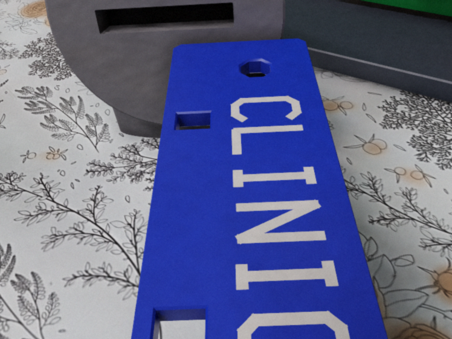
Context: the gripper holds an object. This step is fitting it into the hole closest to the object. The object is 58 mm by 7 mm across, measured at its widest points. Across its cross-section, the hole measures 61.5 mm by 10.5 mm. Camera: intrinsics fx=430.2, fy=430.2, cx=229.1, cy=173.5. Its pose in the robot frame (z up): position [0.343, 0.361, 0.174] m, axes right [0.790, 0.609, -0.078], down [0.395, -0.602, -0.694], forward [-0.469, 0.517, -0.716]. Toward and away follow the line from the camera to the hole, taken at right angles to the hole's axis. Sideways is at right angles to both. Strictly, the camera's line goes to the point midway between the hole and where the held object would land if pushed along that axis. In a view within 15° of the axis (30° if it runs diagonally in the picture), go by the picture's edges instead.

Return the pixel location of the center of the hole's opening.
(164, 18)
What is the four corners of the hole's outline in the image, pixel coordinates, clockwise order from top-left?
(94, 10), (232, 2), (234, 27), (99, 34)
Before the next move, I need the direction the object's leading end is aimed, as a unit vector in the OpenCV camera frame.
[-0.02, -0.72, 0.70]
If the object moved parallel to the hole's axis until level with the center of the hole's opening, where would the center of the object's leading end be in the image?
(239, 45)
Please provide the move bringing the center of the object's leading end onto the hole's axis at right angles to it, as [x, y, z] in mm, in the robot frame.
[-28.5, -16.4, 13.3]
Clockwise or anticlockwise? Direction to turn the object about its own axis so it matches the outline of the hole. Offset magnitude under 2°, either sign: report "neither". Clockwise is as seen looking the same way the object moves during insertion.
neither
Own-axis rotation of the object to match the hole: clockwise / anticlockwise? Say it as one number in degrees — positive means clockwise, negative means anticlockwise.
-1.2
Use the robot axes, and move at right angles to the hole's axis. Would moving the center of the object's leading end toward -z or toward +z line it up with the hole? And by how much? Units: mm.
+z, 13 mm
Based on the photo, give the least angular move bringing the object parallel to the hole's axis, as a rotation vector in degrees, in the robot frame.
[-10, -8, -3]
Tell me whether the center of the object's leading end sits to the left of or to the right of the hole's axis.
right
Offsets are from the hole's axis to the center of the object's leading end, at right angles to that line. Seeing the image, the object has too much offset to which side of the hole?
The right
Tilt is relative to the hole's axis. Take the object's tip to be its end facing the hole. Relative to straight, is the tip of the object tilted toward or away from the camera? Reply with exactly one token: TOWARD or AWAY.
TOWARD
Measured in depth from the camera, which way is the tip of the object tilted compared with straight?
Toward the camera
